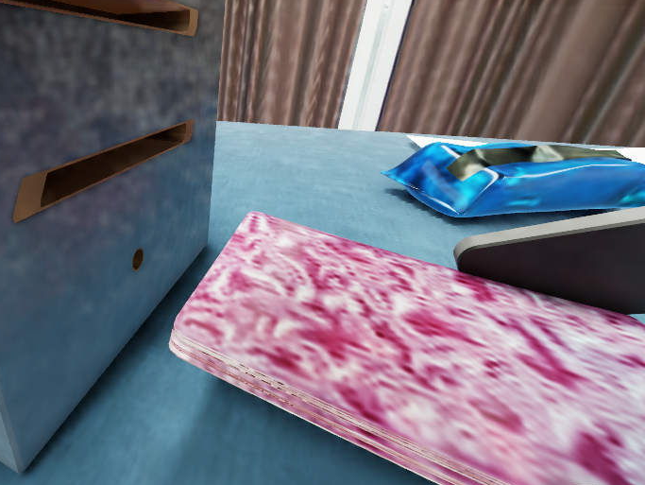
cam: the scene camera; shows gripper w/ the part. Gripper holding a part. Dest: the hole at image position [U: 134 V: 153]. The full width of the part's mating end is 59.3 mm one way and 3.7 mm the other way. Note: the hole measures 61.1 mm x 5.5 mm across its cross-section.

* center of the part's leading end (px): x=217, y=260
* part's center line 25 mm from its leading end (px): x=323, y=297
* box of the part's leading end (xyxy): [162, 210, 249, 344]
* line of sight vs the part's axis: 78°
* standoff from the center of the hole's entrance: 21.1 mm
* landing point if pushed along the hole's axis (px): x=143, y=242
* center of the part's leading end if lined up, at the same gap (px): x=221, y=164
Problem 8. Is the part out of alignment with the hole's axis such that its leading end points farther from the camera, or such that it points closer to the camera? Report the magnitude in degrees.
1° closer
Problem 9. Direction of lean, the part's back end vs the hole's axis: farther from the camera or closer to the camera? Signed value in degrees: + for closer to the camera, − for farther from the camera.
-1
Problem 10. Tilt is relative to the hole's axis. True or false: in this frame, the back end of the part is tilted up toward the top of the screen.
False
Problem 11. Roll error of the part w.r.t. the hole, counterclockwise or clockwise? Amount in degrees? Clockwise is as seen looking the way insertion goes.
3° counterclockwise
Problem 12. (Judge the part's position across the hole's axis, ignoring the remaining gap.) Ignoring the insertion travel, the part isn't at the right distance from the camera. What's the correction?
Bring it closer to the camera.
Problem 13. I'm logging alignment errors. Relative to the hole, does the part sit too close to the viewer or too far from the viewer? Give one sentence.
It sits too far from the viewer.
